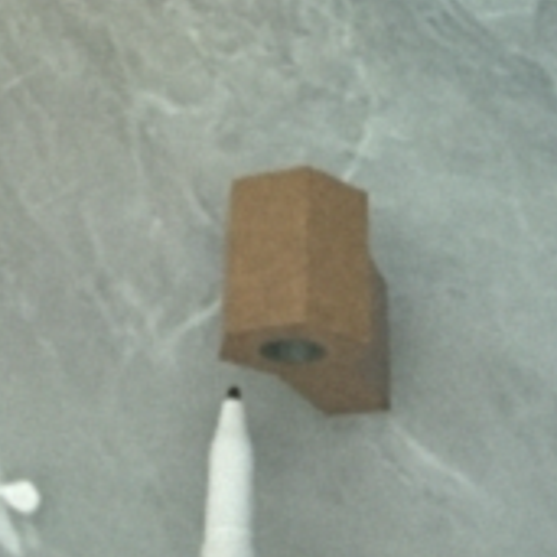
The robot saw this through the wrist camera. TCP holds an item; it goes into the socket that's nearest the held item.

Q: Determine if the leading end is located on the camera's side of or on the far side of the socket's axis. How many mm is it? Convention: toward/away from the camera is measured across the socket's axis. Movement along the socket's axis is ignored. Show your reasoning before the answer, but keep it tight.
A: Leading end at (234, 386), socket at (292, 351)
Gap along the axis ≈ 6.3 mm
Pushed straight in, it lands at (235, 356)
Its miss has a component of 6.1 px away from the camera
Scale that way ≈ 1.76 px/mm
Offset = 6.1 / 1.76 = 3.5 mm
Answer: Far side, 3.5 mm

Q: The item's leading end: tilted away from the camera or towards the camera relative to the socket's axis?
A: Away

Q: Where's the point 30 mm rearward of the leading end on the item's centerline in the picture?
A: (228, 532)

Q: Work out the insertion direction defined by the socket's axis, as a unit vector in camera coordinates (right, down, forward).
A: [0.02, -0.98, 0.20]

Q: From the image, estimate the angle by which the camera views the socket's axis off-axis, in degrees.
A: 70 deg

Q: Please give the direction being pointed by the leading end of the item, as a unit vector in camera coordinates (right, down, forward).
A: [0.02, -0.92, 0.38]
